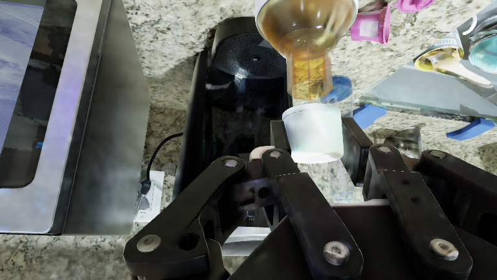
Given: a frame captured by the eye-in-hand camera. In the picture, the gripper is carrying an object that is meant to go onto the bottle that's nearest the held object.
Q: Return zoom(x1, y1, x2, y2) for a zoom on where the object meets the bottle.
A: zoom(240, 50, 380, 190)
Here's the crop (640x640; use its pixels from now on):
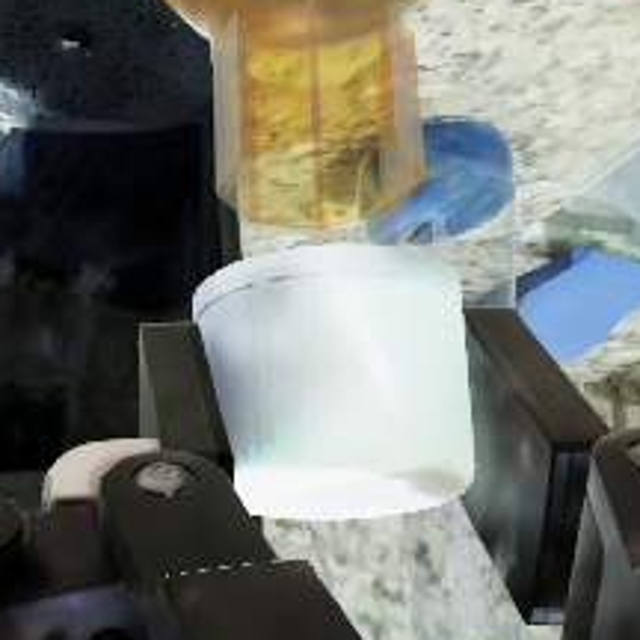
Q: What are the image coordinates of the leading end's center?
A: [323, 295]
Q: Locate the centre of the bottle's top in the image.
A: [318, 186]
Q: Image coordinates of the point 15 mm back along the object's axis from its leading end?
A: [328, 413]
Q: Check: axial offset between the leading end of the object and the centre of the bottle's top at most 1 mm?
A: no
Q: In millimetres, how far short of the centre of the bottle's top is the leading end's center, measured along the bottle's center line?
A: 19.0 mm
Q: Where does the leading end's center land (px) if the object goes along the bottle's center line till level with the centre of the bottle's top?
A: [316, 156]
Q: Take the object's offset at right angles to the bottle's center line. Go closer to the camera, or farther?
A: Farther.
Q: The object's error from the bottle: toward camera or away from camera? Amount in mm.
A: Toward camera, 8.1 mm.
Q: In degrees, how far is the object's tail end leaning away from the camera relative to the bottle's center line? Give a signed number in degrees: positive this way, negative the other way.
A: 1
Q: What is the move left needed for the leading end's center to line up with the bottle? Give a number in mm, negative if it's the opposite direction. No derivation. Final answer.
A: -0.1
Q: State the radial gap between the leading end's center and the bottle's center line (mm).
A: 8.1
